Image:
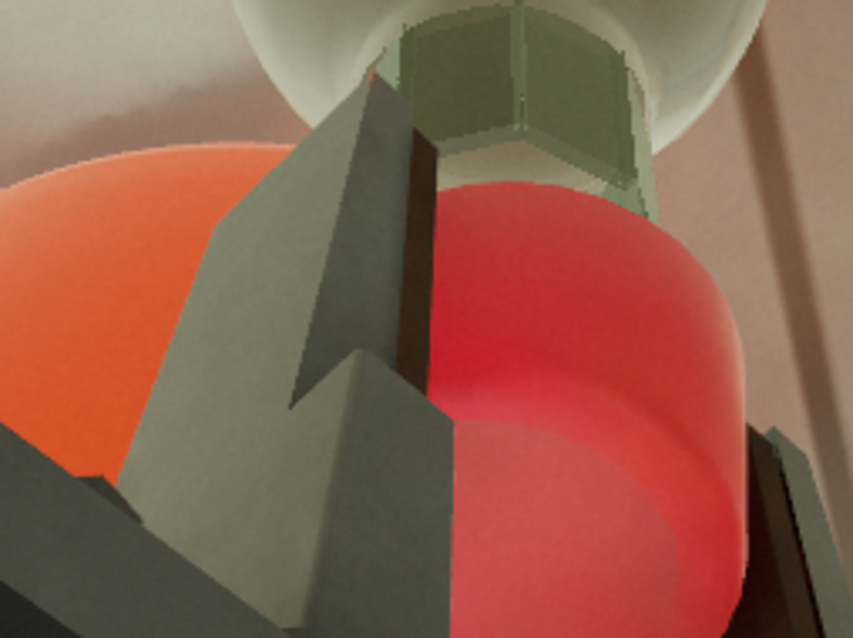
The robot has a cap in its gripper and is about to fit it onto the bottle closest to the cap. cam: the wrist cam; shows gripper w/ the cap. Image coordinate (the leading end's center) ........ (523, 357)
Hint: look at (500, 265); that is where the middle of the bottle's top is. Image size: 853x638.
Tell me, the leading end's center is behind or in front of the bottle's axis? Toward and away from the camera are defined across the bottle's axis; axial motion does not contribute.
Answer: in front
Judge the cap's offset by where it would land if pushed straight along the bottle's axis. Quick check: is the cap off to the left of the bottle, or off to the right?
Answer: It's off to the right.
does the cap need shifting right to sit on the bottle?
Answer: no
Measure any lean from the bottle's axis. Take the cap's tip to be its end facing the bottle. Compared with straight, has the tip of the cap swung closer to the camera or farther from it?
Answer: farther
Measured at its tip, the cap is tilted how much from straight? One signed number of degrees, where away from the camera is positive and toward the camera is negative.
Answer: +3°
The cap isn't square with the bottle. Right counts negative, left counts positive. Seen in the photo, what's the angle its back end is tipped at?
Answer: 5°
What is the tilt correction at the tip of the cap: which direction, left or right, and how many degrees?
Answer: Left, 5°
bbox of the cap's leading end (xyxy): [311, 173, 736, 522]
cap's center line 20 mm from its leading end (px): (496, 541)
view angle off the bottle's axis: 35 degrees
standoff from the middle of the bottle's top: 14.6 mm
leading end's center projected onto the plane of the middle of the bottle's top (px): (522, 241)
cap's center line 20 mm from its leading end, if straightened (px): (526, 553)
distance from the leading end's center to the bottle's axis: 2.9 mm
